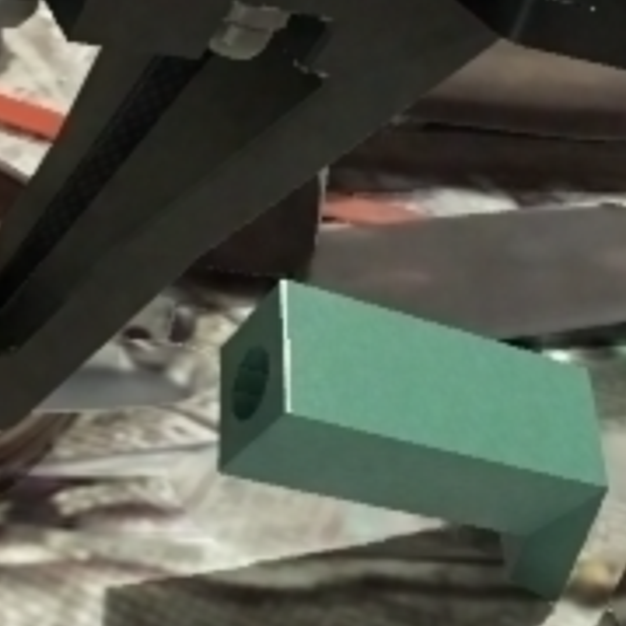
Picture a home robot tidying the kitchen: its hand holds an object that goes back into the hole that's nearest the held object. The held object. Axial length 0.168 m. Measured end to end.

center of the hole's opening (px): (250, 383)
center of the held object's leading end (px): (215, 372)
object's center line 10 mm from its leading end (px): (147, 373)
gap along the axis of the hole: 4 mm
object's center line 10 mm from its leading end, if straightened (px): (147, 355)
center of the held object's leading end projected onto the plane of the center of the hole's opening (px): (239, 378)
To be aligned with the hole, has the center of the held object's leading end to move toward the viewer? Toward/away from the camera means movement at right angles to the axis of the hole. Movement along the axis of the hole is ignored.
yes
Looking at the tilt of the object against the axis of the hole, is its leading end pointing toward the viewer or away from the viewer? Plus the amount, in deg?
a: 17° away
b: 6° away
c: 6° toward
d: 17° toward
b
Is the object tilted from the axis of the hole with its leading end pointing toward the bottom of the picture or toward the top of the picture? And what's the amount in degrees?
13° up
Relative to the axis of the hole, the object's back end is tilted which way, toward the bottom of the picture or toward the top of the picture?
down
